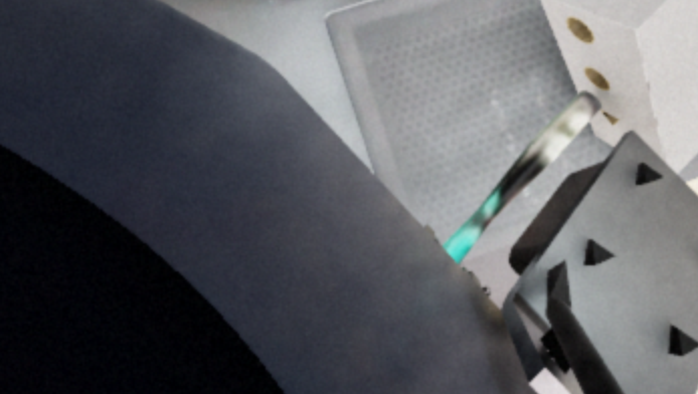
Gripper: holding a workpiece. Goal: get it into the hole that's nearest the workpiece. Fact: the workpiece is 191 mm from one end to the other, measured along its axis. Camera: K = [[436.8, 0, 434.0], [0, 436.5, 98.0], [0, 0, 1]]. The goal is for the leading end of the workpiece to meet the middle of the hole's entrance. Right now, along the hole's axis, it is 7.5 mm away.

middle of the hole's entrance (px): (596, 78)
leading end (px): (590, 100)
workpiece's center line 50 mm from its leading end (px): (509, 182)
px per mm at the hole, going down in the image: 2.5
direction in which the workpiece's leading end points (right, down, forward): [0.72, -0.64, 0.24]
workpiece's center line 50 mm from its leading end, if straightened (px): (506, 184)
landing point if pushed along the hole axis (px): (602, 88)
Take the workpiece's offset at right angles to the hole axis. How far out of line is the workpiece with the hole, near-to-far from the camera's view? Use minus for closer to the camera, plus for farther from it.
+3.2 mm
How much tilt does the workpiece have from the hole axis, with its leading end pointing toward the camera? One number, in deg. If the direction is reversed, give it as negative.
-8
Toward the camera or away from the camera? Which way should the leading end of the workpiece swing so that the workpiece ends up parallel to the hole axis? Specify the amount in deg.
toward, 8 deg
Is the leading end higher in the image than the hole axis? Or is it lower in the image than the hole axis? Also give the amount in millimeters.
lower, 4.5 mm
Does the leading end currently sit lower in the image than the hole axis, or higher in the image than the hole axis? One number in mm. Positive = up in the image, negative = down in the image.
-4.5
